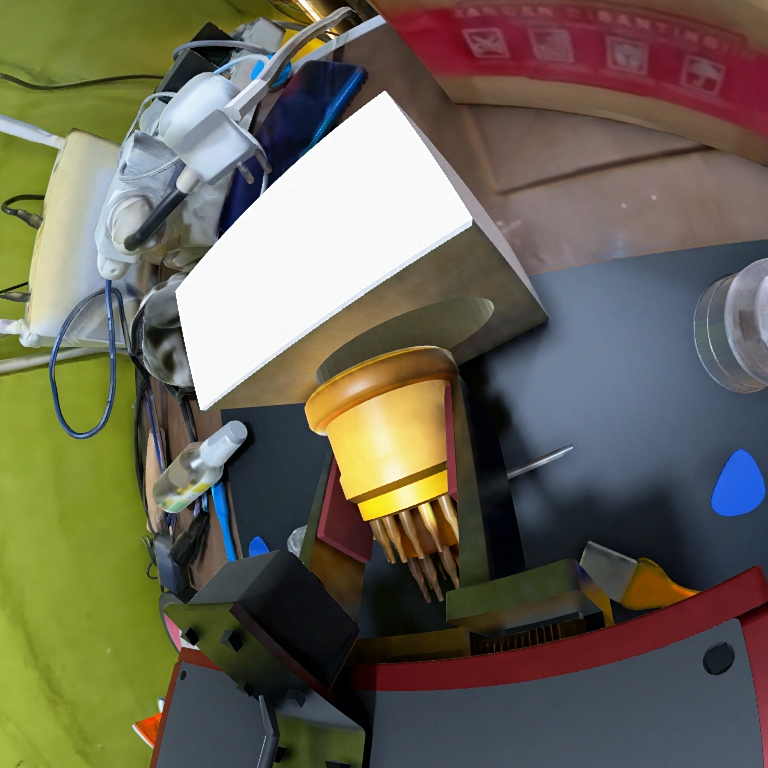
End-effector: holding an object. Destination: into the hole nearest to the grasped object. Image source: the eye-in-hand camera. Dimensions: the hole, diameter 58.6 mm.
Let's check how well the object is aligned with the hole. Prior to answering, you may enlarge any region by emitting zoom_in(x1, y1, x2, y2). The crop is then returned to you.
zoom_in(110, 170, 540, 600)
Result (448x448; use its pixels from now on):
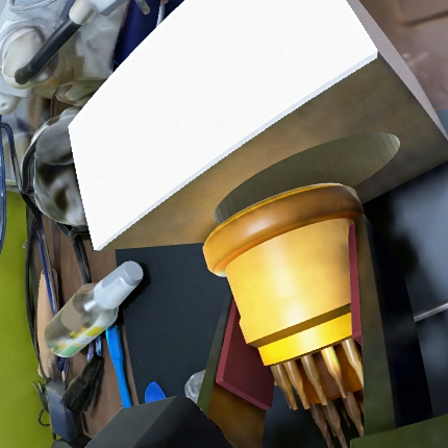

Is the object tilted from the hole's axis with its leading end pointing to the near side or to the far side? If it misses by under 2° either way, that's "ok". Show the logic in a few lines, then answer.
Leading end at (279, 220)
50 mm back along its center line: (332, 357)
If it were straight, that would be at (333, 355)
The difference has a component of 1.6 px to the near side
At about 0.48 px/mm, that's 1.6 / 0.48 = 3.3 mm
Its back end leans asin(3.3 / 50) = 4° that way, so its leading end points to the far side
Answer: far side

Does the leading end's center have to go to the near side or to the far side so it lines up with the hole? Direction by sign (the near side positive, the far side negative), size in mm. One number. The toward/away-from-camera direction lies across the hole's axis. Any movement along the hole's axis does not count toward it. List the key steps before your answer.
Leading end at (279, 220), hole at (309, 185)
Gap along the axis ≈ 1.8 mm
Pushed straight in, it lands at (277, 215)
Its miss has a component of 16.2 px to the far side
Scale that way ≈ 0.75 px/mm
Offset = 16.2 / 0.75 = 21.6 mm
Answer: 21.6

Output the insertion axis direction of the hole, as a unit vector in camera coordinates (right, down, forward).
[-0.36, -0.91, 0.20]

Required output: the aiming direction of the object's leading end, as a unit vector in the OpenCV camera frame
[-0.35, -0.90, 0.26]
